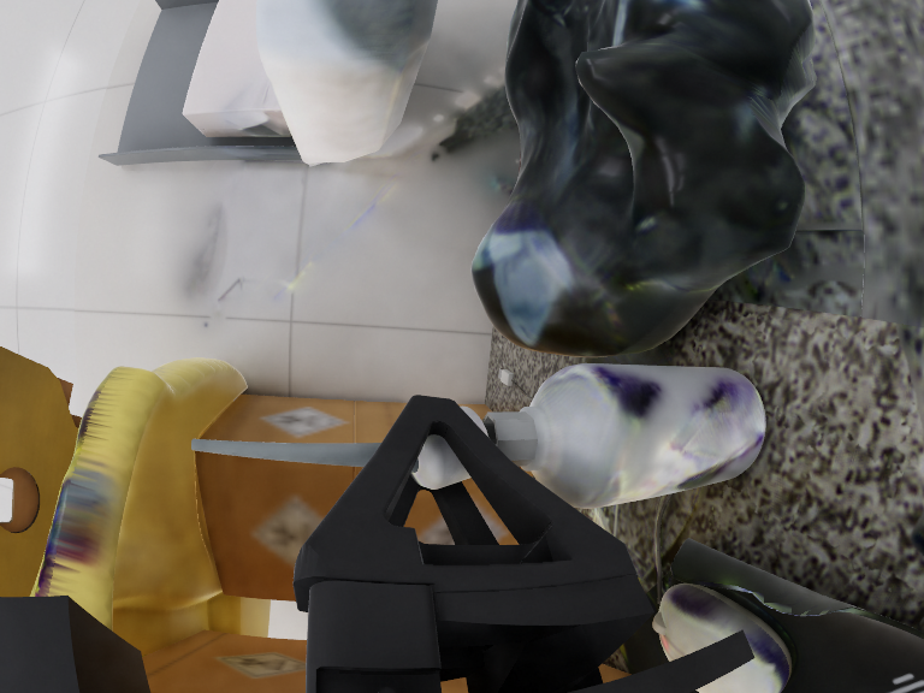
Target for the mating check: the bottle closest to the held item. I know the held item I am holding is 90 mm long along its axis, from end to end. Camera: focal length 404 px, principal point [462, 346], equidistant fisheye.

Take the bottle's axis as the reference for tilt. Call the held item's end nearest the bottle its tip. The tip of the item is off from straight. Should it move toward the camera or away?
toward
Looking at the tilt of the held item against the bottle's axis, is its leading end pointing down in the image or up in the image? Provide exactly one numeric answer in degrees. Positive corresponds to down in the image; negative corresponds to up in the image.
-13
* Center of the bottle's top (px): [488, 440]
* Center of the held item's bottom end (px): [468, 440]
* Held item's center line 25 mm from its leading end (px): [405, 458]
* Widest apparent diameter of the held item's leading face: 71 px
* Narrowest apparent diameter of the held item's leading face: 39 px
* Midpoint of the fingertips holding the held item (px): [428, 427]
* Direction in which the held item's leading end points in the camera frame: [0.82, -0.11, 0.57]
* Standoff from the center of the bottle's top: 0.74 cm
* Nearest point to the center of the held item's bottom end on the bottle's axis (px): [468, 440]
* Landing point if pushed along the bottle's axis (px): [488, 440]
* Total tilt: 22°
